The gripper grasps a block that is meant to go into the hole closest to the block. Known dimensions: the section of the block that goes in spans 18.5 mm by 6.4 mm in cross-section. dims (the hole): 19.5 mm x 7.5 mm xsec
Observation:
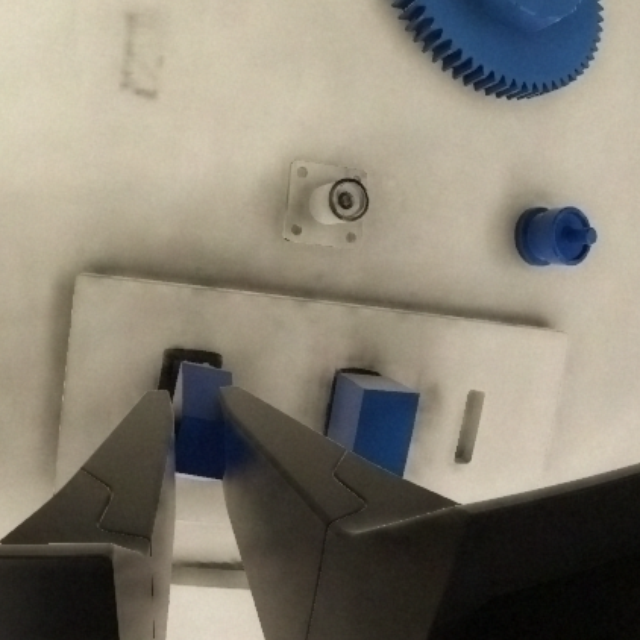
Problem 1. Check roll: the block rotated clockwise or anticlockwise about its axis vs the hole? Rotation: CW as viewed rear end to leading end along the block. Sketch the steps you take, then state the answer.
Across its leading end, its midline runs from (173, 404) to (204, 410)
Matched to the hole, that would run from (173, 406) to (204, 409)
So it's rolled about 5° clockwise
Answer: clockwise

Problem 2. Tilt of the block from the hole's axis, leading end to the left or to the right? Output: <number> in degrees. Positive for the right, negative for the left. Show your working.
Leading end at (189, 407)
20 mm back along its center line: (199, 436)
If it were straight, that would be at (198, 437)
The difference has a component of 0.5 px to the right
At about 5.87 px/mm, that's 0.5 / 5.87 = 0.1 mm
Its rear end leans asin(0.1 / 20) = 0° that way
Answer: 0

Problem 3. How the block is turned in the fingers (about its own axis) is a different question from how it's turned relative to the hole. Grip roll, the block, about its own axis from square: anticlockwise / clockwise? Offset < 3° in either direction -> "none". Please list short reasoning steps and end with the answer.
Across its leading end, its midline runs from (173, 404) to (204, 410)
Square in the fingers, that would run from (173, 408) to (204, 406)
So it's rolled about 14° clockwise
Answer: clockwise

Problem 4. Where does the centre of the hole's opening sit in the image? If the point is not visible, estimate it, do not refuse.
(185, 407)

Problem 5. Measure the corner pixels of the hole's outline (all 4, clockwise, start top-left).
(173, 359), (210, 363), (197, 454), (161, 451)

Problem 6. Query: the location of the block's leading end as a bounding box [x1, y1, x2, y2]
[163, 360, 214, 453]

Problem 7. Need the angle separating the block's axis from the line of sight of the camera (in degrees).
15°

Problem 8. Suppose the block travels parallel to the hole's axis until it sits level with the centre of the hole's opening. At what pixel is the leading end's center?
(189, 407)

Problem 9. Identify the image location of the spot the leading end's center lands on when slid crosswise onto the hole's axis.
(186, 408)
